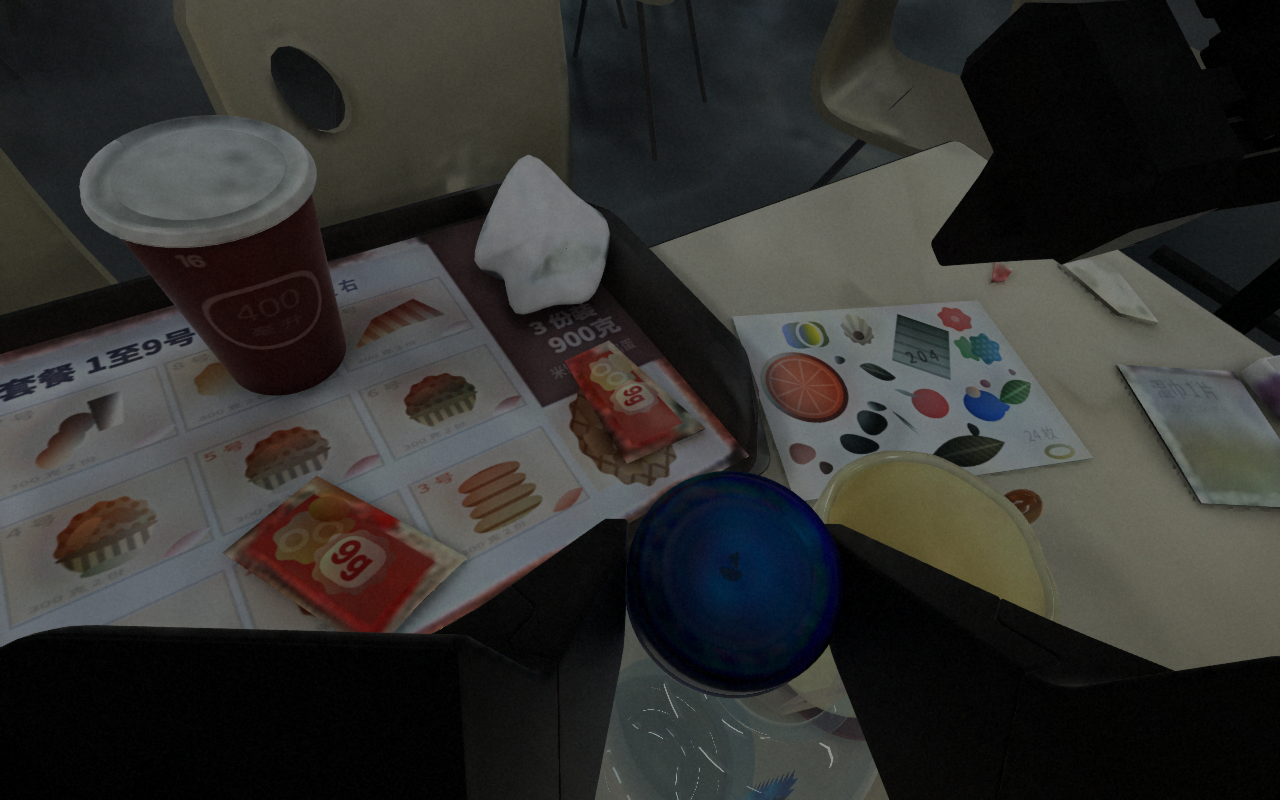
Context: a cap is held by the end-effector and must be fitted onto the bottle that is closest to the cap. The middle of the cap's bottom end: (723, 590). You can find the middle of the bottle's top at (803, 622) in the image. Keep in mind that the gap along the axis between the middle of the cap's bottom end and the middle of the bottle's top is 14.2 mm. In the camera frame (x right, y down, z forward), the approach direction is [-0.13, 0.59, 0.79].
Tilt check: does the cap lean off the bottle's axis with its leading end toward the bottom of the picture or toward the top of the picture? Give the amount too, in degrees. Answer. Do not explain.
10° up
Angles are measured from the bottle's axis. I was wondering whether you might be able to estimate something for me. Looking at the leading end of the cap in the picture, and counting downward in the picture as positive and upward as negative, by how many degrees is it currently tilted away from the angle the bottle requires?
-10°
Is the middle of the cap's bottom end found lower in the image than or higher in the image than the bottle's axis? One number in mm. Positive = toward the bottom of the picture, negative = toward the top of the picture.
0
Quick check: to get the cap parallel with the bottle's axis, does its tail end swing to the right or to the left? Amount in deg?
7° right
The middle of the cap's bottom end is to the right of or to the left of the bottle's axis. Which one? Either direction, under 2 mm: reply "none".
Left
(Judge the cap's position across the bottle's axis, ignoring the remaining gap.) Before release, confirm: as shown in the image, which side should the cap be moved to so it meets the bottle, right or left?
Right
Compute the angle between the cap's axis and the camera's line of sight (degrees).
13
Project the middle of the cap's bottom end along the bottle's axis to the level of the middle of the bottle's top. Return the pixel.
(704, 617)
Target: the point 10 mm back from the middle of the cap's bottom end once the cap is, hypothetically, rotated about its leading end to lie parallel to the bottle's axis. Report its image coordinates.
(739, 567)
